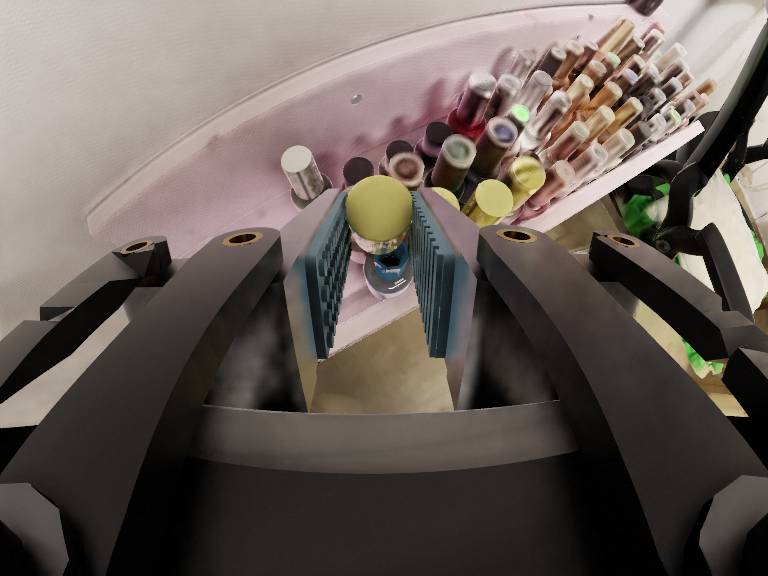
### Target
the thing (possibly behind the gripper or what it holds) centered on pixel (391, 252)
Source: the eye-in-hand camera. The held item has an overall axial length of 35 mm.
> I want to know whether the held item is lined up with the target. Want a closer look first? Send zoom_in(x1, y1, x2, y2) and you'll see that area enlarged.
zoom_in(320, 160, 460, 300)
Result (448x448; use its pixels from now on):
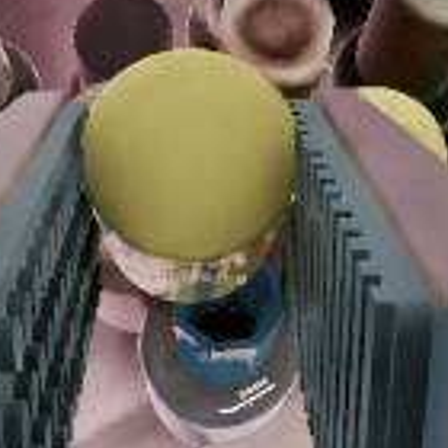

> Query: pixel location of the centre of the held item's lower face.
[188, 219]

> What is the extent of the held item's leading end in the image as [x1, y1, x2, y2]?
[104, 137, 273, 302]

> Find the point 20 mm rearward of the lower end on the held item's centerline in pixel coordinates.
[189, 185]

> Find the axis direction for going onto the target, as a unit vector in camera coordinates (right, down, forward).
[-0.01, 0.13, 0.99]

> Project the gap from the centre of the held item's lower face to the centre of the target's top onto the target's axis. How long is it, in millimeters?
Can't tell exactly from nearly end-on: roughly 8 to 24 mm. A look from the side would help.

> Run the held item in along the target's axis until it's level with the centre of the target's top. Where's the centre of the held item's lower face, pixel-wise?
[189, 260]

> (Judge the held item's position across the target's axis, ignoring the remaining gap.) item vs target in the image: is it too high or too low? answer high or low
high

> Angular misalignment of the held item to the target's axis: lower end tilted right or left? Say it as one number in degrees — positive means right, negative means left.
0

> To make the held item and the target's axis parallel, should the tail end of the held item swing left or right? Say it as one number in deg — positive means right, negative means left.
0

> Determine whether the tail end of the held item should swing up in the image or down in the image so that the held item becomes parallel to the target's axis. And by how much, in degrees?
up, 7°

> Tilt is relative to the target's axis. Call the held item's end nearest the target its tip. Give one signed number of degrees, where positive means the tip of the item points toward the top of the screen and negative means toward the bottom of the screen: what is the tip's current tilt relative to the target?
7

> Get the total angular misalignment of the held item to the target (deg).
7°
